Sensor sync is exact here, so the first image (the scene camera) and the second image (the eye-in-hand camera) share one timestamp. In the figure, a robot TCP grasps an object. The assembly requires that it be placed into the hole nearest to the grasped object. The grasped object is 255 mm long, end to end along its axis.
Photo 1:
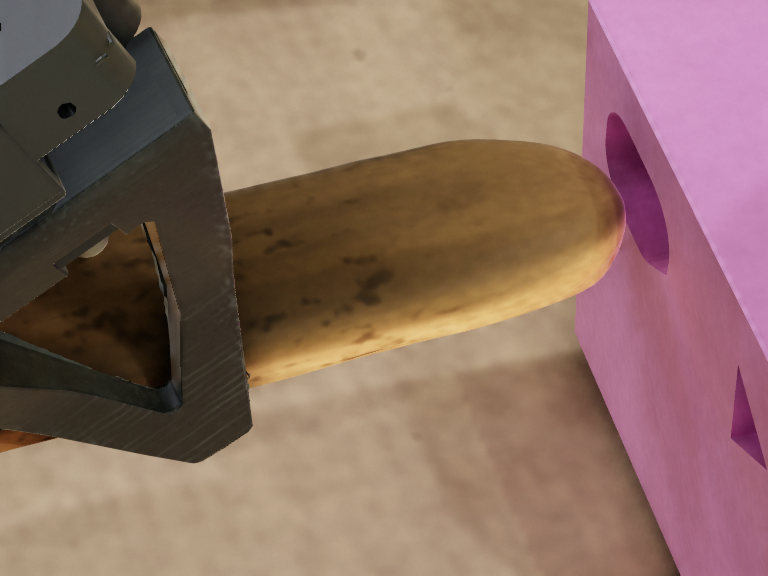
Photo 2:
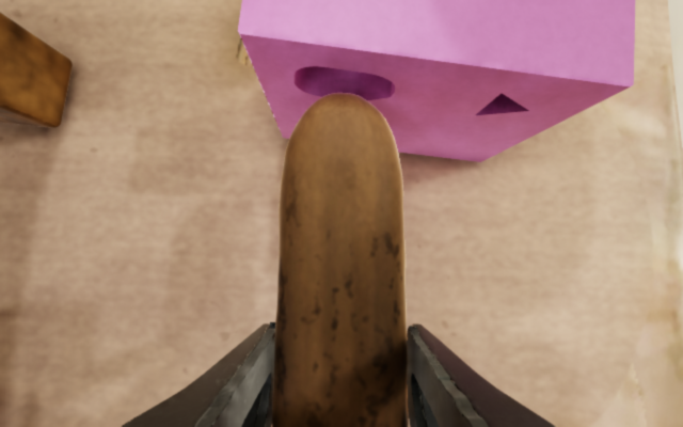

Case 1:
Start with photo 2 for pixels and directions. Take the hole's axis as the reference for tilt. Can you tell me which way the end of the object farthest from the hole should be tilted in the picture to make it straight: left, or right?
Left

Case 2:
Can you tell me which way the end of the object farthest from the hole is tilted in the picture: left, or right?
Right

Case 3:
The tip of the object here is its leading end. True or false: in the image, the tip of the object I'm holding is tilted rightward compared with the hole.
False

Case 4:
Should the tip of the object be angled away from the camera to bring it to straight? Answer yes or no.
no
